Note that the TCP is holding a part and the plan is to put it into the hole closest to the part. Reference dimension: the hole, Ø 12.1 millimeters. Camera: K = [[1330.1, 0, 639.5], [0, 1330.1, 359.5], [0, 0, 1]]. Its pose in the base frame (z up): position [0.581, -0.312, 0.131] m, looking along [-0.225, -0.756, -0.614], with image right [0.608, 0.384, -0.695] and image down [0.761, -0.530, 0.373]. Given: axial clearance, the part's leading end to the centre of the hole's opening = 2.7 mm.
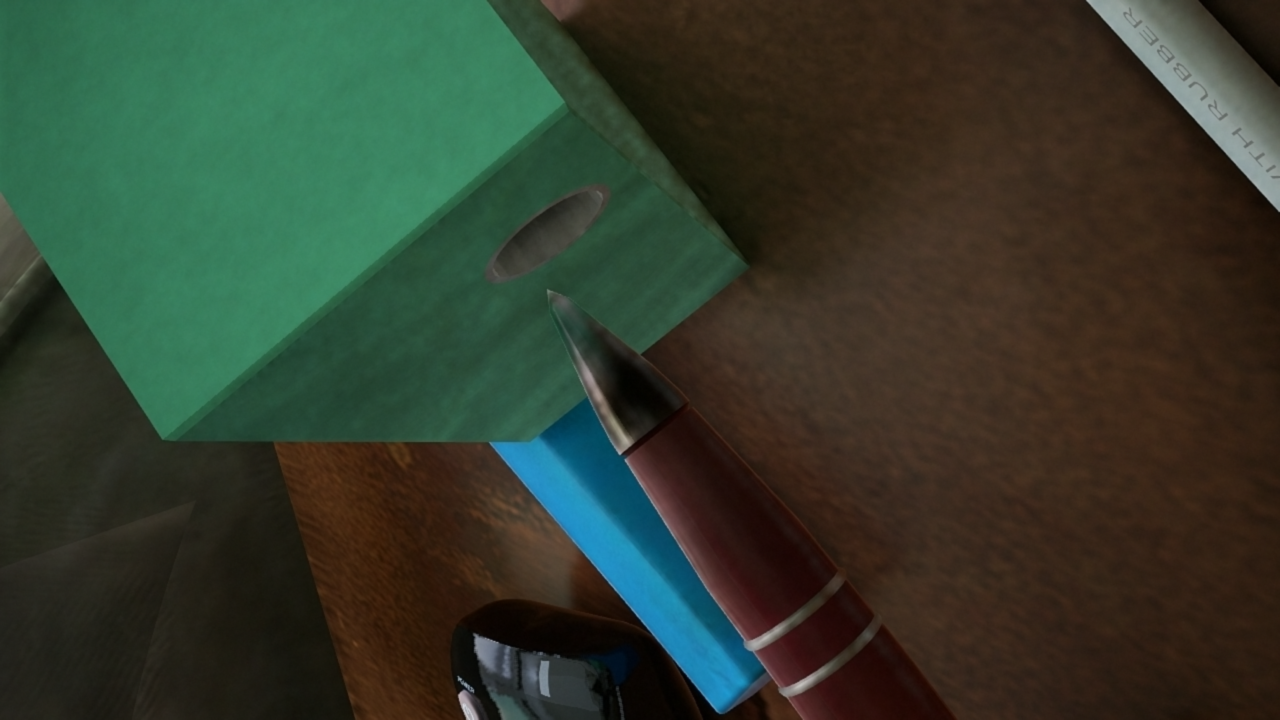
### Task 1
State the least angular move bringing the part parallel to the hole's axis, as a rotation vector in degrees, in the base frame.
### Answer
[0, -5, 5]

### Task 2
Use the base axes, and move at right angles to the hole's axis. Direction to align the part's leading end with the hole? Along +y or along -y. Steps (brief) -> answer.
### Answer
Move right ≈ 3.1 mm, along [0.03, 0.62, -0.79]
Move to the far side ≈ -4.6 mm, along [-0.04, -0.79, -0.62]
y: 3.1 × 0.62 + -4.6 × -0.79 = 5.6 mm
=> +y

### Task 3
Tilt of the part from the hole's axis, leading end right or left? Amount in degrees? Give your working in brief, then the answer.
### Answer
Leading end at [547, 289]
30 mm back along its center line: [745, 545]
If it were straight, that would be at [740, 550]
The difference has a component of 6.2 px right
At about 11.07 px/mm, that's 6.2 / 11.07 = 0.6 mm
Its rear end leans asin(0.6 / 30) = 1° that way, so its leading end points left
=> Left, 1 degree

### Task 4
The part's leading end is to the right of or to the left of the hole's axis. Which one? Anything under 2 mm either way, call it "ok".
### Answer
Left

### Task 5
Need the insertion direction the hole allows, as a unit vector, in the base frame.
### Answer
[-1.00, 0.05, 0.00]

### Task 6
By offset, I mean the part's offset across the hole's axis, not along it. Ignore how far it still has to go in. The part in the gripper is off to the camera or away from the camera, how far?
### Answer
Away from the camera, 4.6 mm.

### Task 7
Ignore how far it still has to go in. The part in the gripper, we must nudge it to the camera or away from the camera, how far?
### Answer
To the camera, 4.6 mm.

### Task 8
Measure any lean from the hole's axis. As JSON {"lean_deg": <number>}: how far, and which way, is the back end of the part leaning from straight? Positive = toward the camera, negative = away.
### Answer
{"lean_deg": -7}

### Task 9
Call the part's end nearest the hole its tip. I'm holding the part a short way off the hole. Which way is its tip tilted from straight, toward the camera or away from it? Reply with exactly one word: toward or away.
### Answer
toward

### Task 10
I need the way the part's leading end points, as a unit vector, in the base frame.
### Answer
[-0.99, 0.13, 0.09]
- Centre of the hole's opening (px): [548, 234]
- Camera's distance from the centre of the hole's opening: 12.1 cm
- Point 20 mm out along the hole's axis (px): [680, 410]
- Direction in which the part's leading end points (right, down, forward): [-0.61, -0.79, 0.07]
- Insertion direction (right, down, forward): [-0.59, -0.79, 0.19]
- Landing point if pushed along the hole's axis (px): [530, 266]
